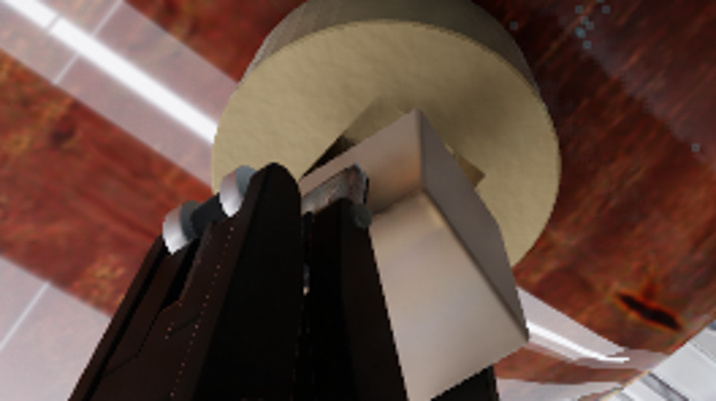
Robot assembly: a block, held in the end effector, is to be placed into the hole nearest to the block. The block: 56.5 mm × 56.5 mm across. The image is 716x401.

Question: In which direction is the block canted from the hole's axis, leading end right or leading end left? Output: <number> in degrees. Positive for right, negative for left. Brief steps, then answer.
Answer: Leading end at (395, 206)
50 mm back along its center line: (392, 298)
If it were straight, that would be at (390, 320)
The difference has a component of 0.3 px right
At about 3.53 px/mm, that's 0.3 / 3.53 = 0.1 mm
Its tail end leans asin(0.1 / 50) = 0° that way
Answer: 0

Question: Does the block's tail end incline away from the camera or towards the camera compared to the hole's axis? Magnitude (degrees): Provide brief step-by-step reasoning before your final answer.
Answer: Leading end at (395, 206)
50 mm back along its center line: (392, 298)
If it were straight, that would be at (390, 320)
The difference has a component of 20.2 px towards the camera
At about 2.68 px/mm, that's 20.2 / 2.68 = 7.5 mm
Its tail end leans asin(7.5 / 50) = 9° that way, so its leading end points away from the camera
Answer: 9 deg towards

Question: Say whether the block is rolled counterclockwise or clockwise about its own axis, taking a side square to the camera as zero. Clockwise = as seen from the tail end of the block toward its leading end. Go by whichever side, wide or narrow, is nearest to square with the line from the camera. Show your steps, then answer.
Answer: Across its leading end, its midline runs from (330, 245) to (461, 167)
Square to the camera, that would run from (316, 206) to (472, 207)
So it's rolled about 34° counterclockwise
Answer: counterclockwise

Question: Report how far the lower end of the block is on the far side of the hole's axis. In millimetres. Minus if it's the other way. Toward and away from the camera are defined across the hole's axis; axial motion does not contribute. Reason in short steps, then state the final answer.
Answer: Leading end at (395, 206), hole at (388, 182)
Gap along the axis ≈ 26.4 mm
Pushed straight in, it lands at (396, 164)
Its miss has a component of 18.3 px towards the camera
Scale that way ≈ 2.07 px/mm
Offset = 18.3 / 2.07 = 8.8 mm
Answer: -8.8

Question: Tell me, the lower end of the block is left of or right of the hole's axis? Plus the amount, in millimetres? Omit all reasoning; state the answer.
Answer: 3.1 mm right

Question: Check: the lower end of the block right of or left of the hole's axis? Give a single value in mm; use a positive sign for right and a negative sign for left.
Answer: 3.1

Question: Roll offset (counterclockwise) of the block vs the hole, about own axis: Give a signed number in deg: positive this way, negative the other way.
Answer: -17

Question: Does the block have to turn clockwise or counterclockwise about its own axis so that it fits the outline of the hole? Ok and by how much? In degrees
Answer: 17 deg counterclockwise
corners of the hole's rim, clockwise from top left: (378, 94), (487, 175), (396, 260), (288, 190)
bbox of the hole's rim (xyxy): [288, 94, 487, 260]
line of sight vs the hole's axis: 36 deg
